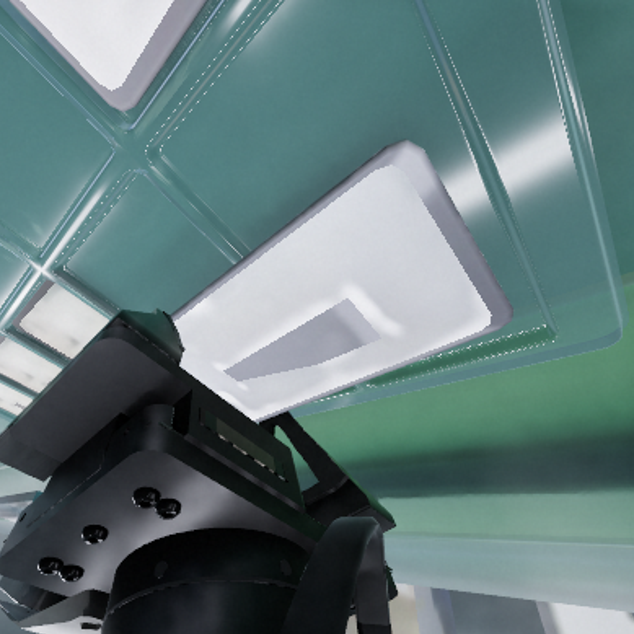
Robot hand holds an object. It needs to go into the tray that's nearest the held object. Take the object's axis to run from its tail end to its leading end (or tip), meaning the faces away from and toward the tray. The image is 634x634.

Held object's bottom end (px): (271, 343)
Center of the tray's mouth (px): (276, 299)
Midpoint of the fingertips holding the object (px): (218, 369)
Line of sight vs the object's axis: 44 degrees
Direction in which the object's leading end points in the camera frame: [0.16, -0.65, 0.74]
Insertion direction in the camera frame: [0.20, -0.73, 0.66]
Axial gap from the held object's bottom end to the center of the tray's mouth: 25.7 mm
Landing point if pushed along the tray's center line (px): (277, 306)
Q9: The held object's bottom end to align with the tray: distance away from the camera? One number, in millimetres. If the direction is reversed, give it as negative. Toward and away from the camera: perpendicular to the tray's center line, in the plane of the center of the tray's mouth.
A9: -4.9
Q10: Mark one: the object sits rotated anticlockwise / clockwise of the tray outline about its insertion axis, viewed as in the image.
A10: anticlockwise
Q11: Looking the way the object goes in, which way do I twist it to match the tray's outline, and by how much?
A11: Clockwise, 2°
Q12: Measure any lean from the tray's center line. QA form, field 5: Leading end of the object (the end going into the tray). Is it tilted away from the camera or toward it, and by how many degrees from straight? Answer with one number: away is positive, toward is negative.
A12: 7°
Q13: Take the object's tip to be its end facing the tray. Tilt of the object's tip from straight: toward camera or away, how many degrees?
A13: Away, 7°
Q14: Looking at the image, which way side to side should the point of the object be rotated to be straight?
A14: Right
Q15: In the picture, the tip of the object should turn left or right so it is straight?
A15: right
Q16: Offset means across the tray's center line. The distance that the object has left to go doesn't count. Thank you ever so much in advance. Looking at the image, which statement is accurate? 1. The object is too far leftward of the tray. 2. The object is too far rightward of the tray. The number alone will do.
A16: 2
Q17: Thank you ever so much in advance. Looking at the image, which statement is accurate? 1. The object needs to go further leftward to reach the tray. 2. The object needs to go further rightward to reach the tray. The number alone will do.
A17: 1
